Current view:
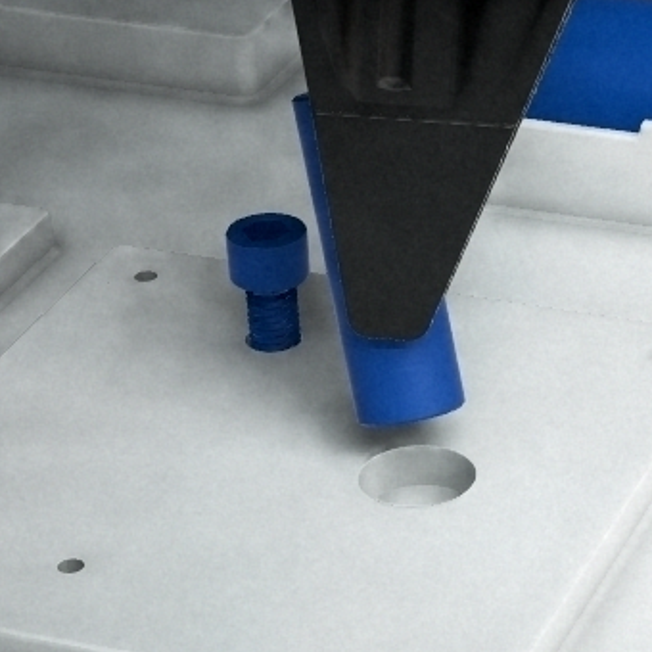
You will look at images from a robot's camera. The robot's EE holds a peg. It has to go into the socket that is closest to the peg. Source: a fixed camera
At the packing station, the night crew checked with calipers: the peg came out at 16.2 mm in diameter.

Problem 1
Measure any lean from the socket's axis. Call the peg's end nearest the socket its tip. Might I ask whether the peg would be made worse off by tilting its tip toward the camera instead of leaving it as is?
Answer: Yes
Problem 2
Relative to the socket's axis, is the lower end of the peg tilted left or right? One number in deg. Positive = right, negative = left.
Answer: 8
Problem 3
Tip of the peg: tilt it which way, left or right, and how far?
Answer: 8° to the left
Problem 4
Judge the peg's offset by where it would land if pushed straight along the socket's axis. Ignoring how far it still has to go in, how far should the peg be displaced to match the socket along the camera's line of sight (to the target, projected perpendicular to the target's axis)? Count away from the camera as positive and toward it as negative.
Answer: -4.4 mm
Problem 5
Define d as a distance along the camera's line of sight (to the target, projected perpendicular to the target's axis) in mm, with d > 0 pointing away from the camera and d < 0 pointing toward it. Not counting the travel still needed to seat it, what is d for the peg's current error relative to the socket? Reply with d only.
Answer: 4.4
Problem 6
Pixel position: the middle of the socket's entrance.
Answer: x=416, y=475
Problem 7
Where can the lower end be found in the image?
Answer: x=412, y=413
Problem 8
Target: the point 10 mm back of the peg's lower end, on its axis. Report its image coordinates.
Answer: x=398, y=347
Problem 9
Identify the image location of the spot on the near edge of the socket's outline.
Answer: x=418, y=506
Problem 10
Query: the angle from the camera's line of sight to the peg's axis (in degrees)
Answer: 81
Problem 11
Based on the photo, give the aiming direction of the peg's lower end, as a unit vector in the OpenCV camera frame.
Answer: [0.18, 0.96, 0.20]
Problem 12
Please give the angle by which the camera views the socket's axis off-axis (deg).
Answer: 59
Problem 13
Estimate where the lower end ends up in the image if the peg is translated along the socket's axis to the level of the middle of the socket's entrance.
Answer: x=415, y=459
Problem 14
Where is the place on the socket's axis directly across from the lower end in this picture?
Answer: x=414, y=429
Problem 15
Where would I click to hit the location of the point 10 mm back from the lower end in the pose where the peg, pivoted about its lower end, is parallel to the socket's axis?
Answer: x=408, y=354
